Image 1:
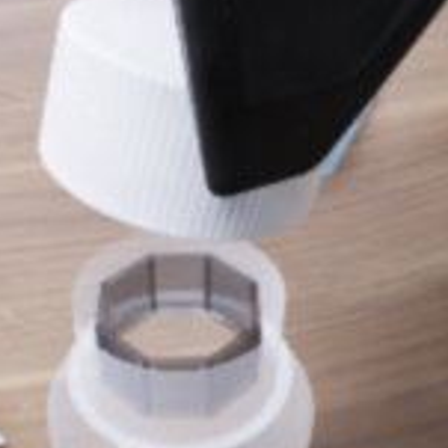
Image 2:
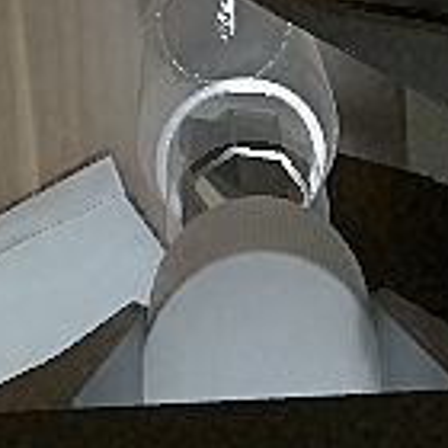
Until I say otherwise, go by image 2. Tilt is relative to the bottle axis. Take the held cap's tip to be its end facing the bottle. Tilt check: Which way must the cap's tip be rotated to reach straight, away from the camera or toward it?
The tip must be rotated 14° toward the camera.
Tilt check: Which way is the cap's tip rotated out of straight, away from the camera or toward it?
The tip is rotated 14° away from the camera.
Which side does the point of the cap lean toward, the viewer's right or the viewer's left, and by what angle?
The viewer's right, 2°
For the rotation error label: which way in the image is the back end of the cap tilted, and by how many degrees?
Left, 2°
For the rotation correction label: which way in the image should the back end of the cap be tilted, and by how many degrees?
Right, 2°
